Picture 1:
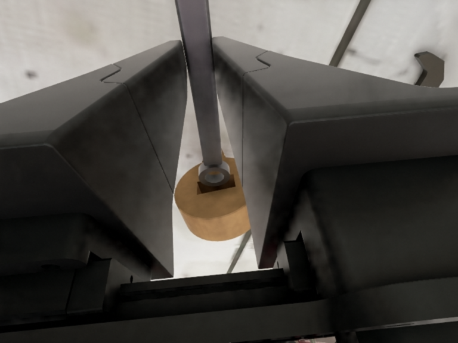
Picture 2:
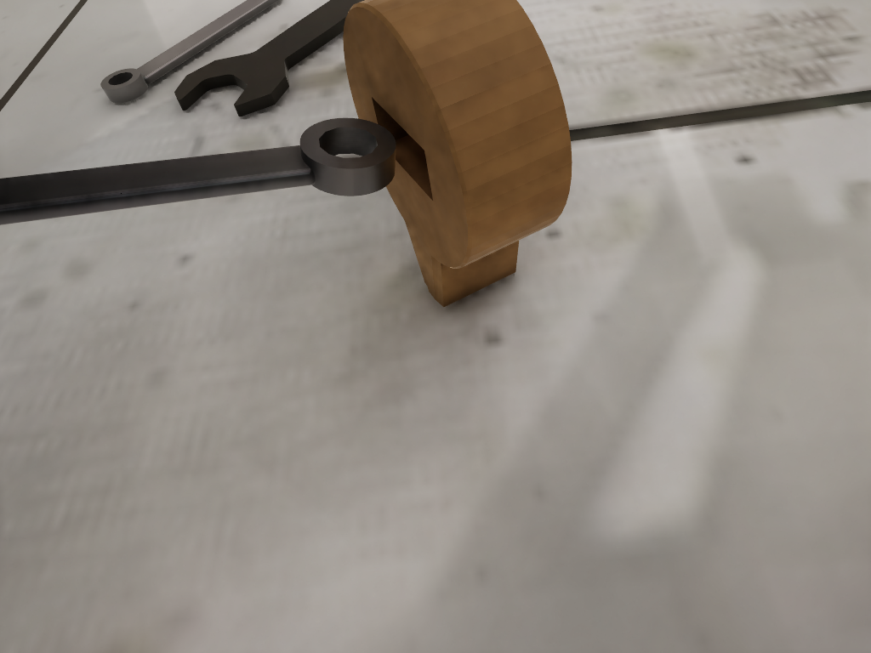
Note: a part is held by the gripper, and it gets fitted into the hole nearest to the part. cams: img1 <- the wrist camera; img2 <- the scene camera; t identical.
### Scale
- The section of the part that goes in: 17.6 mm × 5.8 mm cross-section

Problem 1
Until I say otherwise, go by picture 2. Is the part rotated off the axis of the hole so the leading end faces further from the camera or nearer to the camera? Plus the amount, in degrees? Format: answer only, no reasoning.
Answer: further, 1 deg
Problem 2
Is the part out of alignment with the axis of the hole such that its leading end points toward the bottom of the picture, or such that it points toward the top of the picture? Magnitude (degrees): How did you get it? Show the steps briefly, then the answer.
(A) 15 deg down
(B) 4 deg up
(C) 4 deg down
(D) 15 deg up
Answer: Leading end at (393, 150)
50 mm back along its center line: (112, 185)
If it were straight, that would be at (140, 256)
The difference has a component of 77.1 px toward the top of the picture
At about 6.14 px/mm, that's 77.1 / 6.14 = 12.6 mm
Its back end leans asin(12.6 / 50) = 15° that way, so its leading end points toward the bottom of the picture
Answer: A
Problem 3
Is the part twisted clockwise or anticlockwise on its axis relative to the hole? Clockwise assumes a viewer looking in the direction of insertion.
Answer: clockwise
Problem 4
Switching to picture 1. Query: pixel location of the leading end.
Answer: (215, 182)
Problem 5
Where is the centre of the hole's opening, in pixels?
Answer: (215, 184)
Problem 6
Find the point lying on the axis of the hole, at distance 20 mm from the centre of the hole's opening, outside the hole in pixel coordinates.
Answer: (207, 158)
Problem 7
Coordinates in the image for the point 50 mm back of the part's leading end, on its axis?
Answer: (205, 116)
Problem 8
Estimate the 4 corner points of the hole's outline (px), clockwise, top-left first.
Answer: (196, 181), (233, 174), (235, 186), (196, 194)
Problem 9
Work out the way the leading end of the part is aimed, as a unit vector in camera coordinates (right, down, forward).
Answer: [0.04, 0.61, 0.79]
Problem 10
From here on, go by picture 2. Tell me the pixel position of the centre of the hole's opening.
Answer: (401, 147)
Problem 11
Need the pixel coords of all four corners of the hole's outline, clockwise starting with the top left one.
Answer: (371, 96), (424, 150), (433, 201), (382, 145)
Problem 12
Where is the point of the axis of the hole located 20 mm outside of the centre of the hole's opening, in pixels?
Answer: (306, 187)
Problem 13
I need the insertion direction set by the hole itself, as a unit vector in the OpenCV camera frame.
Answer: [0.88, -0.43, 0.21]
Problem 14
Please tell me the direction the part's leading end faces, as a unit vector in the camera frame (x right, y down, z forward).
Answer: [0.94, -0.20, 0.29]
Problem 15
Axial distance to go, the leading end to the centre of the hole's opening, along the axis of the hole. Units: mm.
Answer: 1.7 mm
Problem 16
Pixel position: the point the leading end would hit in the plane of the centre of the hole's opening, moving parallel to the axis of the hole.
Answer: (401, 147)
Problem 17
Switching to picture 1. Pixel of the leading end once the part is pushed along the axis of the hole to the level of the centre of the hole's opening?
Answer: (216, 184)
